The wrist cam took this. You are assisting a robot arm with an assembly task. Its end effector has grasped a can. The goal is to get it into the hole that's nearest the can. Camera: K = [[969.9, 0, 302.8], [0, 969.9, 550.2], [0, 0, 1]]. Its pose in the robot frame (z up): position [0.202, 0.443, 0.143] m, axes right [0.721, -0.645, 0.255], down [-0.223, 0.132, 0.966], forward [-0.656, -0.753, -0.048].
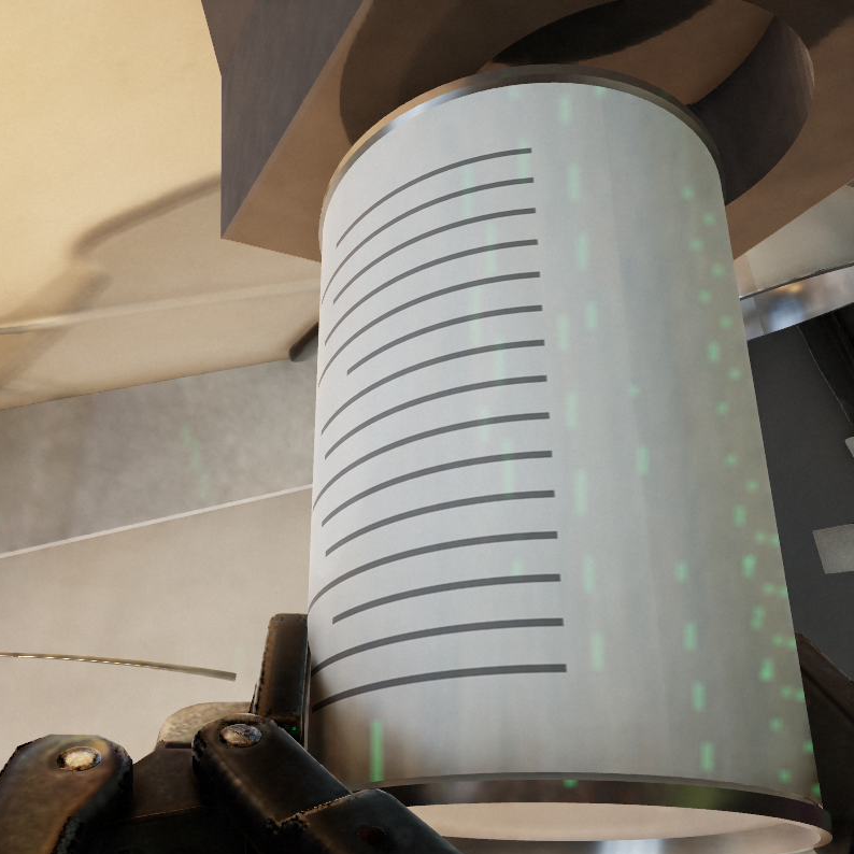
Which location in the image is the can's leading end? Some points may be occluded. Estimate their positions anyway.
(513, 228)

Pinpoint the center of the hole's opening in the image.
(610, 147)

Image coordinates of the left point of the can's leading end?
(328, 263)

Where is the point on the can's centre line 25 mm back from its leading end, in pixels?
(519, 337)

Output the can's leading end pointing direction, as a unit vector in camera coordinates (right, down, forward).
[0.04, -0.92, 0.39]

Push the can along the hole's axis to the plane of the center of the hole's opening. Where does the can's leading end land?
(502, 124)

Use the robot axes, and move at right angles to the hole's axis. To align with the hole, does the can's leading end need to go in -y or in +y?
-y

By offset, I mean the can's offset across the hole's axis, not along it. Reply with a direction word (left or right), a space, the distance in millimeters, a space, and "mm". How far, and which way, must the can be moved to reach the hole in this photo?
right 20 mm

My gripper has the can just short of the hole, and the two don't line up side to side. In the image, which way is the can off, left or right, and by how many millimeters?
Left, 20 mm

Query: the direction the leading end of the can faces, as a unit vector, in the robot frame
[-0.02, -0.44, -0.90]

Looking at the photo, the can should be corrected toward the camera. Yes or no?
No

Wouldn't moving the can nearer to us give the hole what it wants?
No

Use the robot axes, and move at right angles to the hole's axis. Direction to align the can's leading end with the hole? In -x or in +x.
+x

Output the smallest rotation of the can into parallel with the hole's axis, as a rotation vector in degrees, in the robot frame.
[6, -1, 0]

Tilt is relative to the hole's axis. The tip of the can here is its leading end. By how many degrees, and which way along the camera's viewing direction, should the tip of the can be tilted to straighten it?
6.2° toward the camera

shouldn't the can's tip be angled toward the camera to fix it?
yes

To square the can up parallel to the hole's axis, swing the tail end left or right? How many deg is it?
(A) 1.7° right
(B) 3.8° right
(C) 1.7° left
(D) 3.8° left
A

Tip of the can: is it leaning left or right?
Right.

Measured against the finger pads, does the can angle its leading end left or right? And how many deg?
0.2° right

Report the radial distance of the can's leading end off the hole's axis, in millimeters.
25
